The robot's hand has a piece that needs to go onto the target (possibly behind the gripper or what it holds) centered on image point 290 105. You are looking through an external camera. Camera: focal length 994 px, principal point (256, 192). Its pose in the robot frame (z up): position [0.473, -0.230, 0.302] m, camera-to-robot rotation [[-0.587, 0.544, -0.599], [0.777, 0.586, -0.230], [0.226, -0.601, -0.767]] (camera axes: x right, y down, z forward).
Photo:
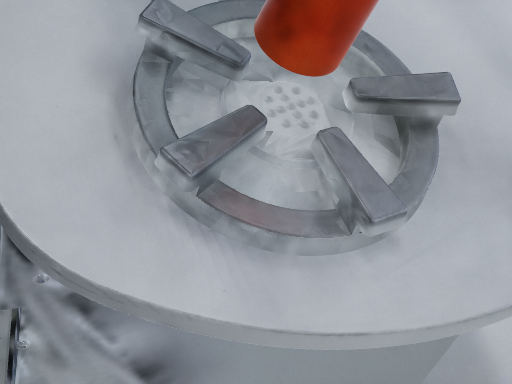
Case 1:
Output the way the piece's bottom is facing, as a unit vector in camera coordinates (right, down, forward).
[-0.36, 0.61, 0.70]

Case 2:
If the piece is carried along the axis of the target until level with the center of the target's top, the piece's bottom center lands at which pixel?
(271, 113)

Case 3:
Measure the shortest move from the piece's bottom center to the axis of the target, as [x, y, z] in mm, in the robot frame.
[-9.7, 2.8, 0.0]

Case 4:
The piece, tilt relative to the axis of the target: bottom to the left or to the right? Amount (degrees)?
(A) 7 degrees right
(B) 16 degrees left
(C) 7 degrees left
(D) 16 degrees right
C

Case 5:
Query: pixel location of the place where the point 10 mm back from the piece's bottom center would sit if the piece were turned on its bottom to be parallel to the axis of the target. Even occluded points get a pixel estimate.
(303, 24)

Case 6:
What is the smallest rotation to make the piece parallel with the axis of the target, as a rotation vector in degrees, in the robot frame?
[5, 7, 0]

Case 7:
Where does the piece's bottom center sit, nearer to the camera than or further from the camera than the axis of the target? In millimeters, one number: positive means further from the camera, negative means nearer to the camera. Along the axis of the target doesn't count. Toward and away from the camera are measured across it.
-8.0

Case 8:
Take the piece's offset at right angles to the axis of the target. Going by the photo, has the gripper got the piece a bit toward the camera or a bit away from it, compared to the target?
A bit toward the camera, 8.0 mm.

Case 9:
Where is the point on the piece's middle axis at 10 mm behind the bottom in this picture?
(307, 24)

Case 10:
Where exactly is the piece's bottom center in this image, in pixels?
(296, 44)

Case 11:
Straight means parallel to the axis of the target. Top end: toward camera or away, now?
away

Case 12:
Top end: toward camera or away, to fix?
toward

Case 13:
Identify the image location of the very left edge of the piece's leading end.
(254, 23)

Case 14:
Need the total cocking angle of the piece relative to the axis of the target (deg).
9
